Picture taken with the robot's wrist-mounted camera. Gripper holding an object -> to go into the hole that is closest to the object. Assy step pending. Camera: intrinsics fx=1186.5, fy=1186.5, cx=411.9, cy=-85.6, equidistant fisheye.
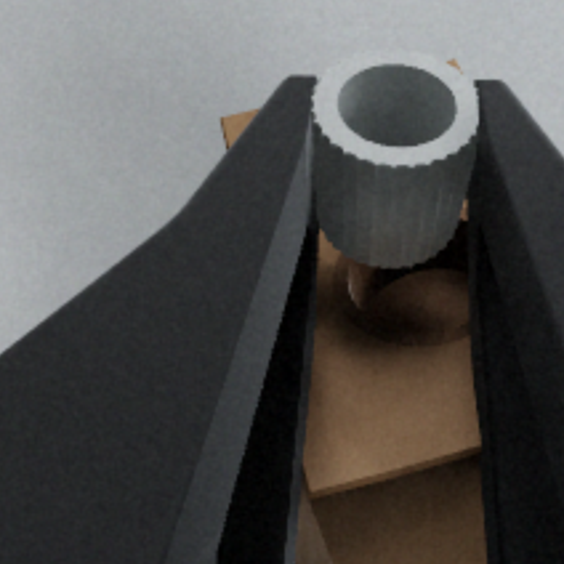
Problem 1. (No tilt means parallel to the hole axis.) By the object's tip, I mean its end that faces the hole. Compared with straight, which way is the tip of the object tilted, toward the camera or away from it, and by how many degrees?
Away from the camera, 3°

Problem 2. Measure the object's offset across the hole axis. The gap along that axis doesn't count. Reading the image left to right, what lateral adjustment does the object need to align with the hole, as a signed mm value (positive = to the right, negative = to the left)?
+3.0 mm

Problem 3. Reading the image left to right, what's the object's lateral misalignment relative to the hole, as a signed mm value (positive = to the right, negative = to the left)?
-3.0 mm

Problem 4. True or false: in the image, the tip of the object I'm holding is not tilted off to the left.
False

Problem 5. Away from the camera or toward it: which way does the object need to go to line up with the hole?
toward

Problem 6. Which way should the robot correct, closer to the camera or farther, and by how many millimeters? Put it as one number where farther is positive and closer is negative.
-0.8 mm
